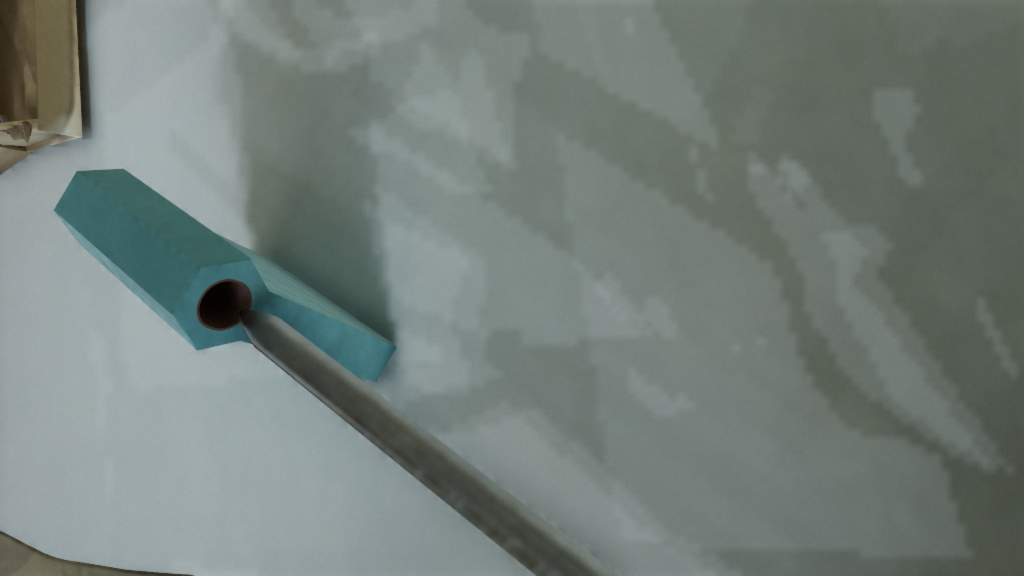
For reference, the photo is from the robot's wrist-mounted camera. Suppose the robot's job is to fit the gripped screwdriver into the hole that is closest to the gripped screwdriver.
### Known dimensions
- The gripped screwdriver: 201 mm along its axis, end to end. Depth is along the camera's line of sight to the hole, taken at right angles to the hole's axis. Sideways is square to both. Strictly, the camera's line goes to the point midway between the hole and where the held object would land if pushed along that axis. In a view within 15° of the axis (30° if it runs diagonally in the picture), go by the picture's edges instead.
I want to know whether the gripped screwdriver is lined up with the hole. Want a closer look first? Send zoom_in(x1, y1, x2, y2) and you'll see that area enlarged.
zoom_in(160, 230, 310, 380)
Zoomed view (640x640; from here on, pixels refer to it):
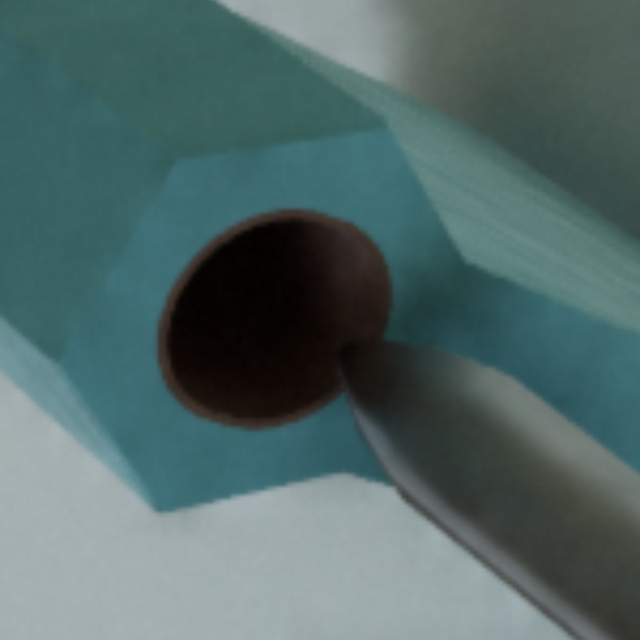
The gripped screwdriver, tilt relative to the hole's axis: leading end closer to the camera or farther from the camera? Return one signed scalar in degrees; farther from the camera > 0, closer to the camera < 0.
-4
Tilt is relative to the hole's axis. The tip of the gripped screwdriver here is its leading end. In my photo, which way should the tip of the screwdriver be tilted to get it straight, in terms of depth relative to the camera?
Away from the camera
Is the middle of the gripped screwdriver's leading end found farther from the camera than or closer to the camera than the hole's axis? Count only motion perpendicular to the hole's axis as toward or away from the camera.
Farther
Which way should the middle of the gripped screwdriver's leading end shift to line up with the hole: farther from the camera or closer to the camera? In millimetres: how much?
3.5 mm closer
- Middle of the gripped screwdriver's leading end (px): (352, 354)
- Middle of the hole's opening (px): (277, 320)
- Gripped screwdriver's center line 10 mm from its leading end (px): (498, 471)
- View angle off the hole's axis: 39 deg
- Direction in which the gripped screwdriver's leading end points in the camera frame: [-0.74, -0.43, 0.52]
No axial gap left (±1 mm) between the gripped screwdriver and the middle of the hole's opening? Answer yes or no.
Yes
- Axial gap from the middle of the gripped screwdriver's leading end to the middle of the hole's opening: 0.5 mm
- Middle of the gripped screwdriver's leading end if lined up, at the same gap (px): (283, 325)
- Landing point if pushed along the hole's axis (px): (346, 349)
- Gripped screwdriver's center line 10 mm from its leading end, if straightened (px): (487, 461)
